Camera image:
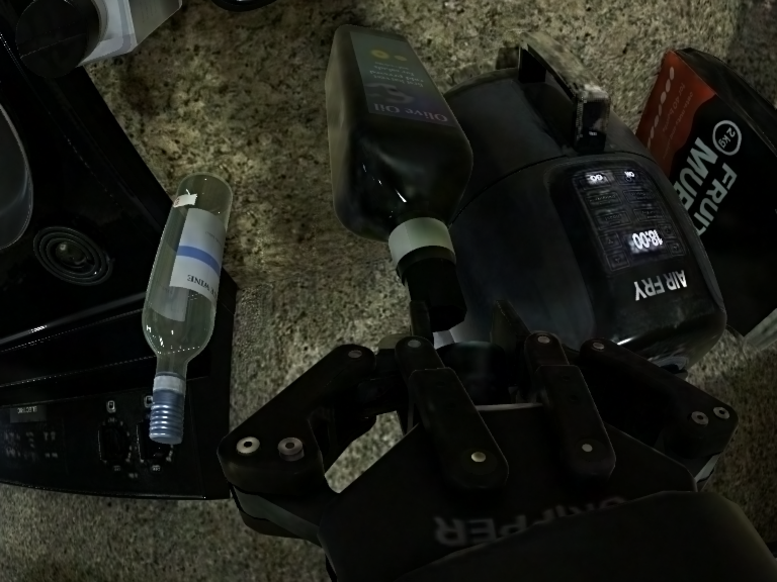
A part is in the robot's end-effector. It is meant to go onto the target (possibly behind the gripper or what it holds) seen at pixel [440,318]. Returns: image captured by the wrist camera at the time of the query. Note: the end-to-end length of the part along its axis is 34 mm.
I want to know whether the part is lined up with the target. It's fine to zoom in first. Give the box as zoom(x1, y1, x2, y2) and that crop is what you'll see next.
zoom(330, 220, 550, 440)
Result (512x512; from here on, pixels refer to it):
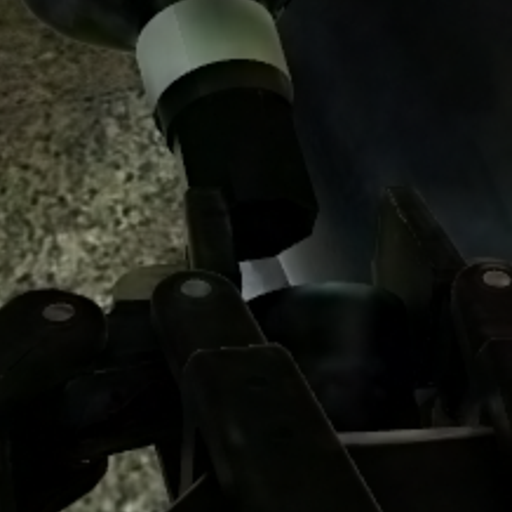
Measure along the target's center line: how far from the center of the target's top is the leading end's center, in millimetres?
27 mm
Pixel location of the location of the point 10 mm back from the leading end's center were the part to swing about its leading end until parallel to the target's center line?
(329, 376)
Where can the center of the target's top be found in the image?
(256, 230)
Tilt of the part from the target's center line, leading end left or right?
Right
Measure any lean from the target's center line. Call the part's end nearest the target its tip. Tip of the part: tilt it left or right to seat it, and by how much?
Left by 9°
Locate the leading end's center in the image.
(315, 321)
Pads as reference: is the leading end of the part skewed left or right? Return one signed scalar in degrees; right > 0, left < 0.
0
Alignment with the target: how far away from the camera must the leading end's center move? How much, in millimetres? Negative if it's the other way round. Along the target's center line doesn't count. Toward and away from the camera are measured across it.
13
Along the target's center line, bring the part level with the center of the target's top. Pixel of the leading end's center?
(279, 189)
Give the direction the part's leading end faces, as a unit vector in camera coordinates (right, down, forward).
[0.01, -0.84, 0.55]
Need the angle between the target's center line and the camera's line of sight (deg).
61
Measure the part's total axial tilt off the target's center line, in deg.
9
